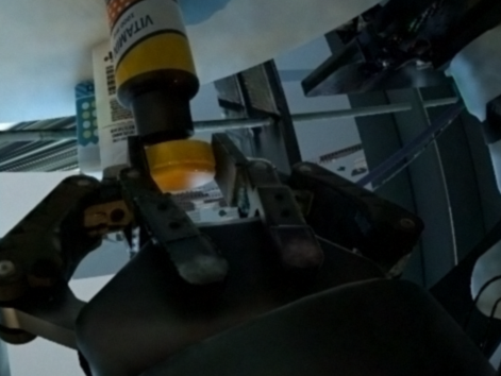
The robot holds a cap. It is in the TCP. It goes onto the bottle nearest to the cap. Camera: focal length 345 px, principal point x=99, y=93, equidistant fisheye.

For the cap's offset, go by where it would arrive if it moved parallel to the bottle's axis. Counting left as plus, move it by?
3.3 mm

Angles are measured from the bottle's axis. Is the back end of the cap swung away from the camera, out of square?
No

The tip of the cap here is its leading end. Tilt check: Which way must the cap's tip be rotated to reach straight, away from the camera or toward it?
The tip must be rotated 7° toward the camera.

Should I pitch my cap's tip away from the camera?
No.
